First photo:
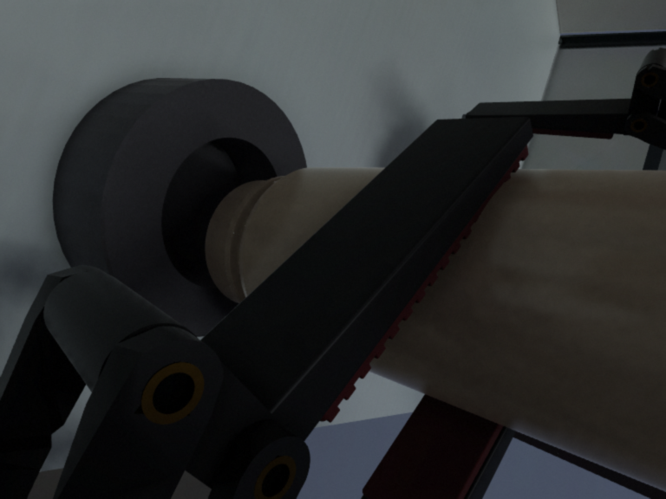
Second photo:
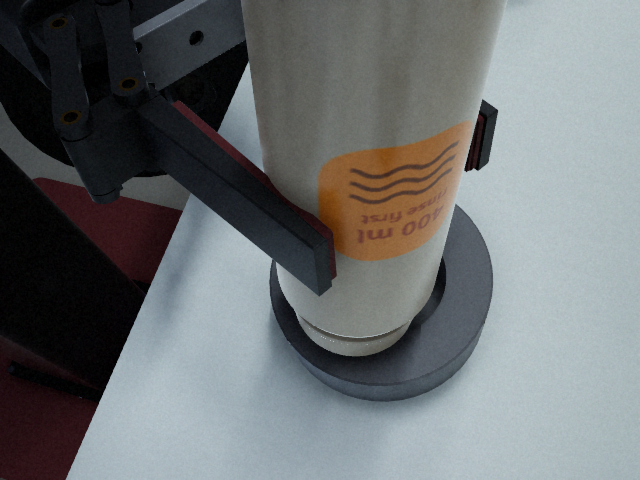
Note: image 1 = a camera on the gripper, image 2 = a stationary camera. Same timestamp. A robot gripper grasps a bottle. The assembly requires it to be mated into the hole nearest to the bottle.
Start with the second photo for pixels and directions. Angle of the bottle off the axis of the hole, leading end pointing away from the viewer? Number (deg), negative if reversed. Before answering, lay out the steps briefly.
Leading end at (354, 301)
50 mm back along its center line: (358, 231)
If it were straight, that would be at (343, 250)
The difference has a component of 16.9 px away from the viewer
At about 2.75 px/mm, that's 16.9 / 2.75 = 6.1 mm
Its tail end leans asin(6.1 / 50) = 7° that way, so its leading end points toward the viewer
Final answer: -7
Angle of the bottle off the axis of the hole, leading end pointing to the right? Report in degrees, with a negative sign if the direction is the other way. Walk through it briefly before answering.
Leading end at (354, 301)
50 mm back along its center line: (358, 231)
If it were straight, that would be at (343, 250)
The difference has a component of 17.6 px to the right
At about 3.03 px/mm, that's 17.6 / 3.03 = 5.8 mm
Its tail end leans asin(5.8 / 50) = 7° that way, so its leading end points to the left
Final answer: -7
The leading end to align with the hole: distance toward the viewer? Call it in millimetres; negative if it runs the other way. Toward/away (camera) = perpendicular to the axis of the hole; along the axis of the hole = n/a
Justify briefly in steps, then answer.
The second photo: leading end at (354, 301), hole at (379, 274)
The first photo: leading end at (260, 243), hole at (229, 215)
Let g be the gap along the axis, d the offset away from the second photo's camera, and s the offset to the right in the second photo
s ≈ -11.4 mm
In the second photo it looks -9.3 mm out along the axis: 0.37 g + 0.93 d + 0.05 s = -9.3
In the first photo it looks 13.6 mm out along the axis: 0.68 g - 0.7 d - 0.23 s = 13.6
Solving: g = 4.6 mm, d = -11.2 mm
Final answer: -11.2
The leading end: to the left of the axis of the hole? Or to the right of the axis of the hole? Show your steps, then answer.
Leading end at (354, 301), hole at (379, 274)
Gap along the axis ≈ 4.6 mm
Pushed straight in, it lands at (355, 304)
Its miss has a component of 28.3 px to the left
Scale that way ≈ 2.49 px/mm
Offset = 28.3 / 2.49 = 11.4 mm
Final answer: Left
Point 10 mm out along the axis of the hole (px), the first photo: (248, 220)
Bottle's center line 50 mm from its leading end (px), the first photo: (362, 263)
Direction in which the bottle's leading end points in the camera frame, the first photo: [-0.73, -0.13, 0.68]
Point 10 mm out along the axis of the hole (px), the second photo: (378, 265)
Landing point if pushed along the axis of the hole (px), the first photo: (251, 240)
